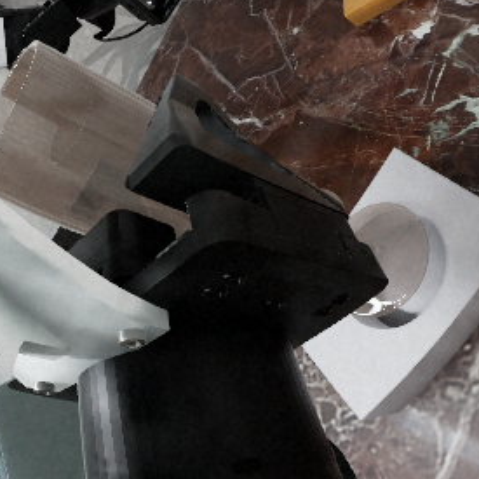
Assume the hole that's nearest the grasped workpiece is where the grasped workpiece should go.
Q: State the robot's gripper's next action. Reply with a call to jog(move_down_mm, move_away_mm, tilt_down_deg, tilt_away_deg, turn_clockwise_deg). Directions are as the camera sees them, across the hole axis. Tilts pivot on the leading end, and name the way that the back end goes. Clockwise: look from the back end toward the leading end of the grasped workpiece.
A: jog(3.0, -4.9, -1, 1, 0)
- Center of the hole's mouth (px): (389, 268)
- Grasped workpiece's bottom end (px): (375, 259)
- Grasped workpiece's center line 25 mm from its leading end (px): (351, 252)
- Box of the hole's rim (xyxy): [338, 209, 446, 329]
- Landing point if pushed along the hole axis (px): (384, 261)
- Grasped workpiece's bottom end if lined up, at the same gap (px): (380, 266)
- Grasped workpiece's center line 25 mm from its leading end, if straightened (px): (350, 252)
